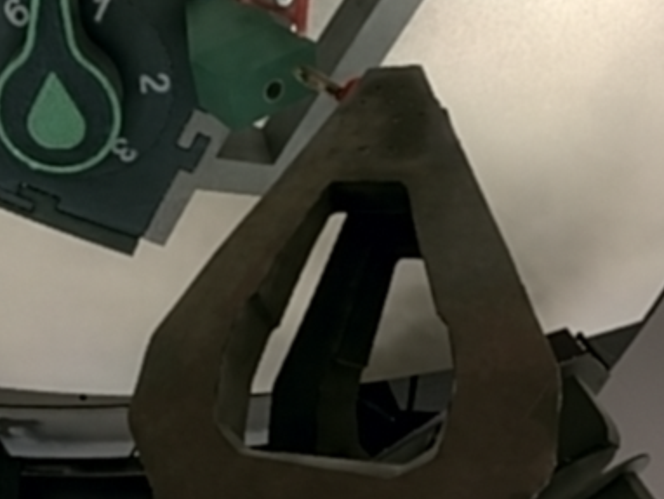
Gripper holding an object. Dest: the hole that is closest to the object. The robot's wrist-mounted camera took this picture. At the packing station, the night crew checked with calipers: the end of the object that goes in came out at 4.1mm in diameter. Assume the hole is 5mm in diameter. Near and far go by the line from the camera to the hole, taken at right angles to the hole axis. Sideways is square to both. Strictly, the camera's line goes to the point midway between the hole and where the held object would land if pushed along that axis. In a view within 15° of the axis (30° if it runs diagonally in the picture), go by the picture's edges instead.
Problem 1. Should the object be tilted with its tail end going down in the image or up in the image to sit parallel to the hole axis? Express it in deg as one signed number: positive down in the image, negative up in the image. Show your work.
Leading end at (295, 68)
10 mm back along its center line: (324, 86)
If it were straight, that would be at (323, 84)
The difference has a component of 0.8 px down in the image
At about 4.54 px/mm, that's 0.8 / 4.54 = 0.2 mm
Its tail end leans asin(0.2 / 10) = 1° that way, so its leading end points up in the image
Answer: -1
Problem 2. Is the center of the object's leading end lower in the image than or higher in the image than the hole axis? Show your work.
Leading end at (295, 68), hole at (274, 90)
Gap along the axis ≈ 2.2 mm
Pushed straight in, it lands at (289, 65)
Its miss has a component of 29.4 px up in the image
Scale that way ≈ 4.26 px/mm
Offset = 29.4 / 4.26 = 6.9 mm
Answer: higher
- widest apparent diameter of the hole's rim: 21 px
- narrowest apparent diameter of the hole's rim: 15 px
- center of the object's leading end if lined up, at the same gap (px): (279, 94)
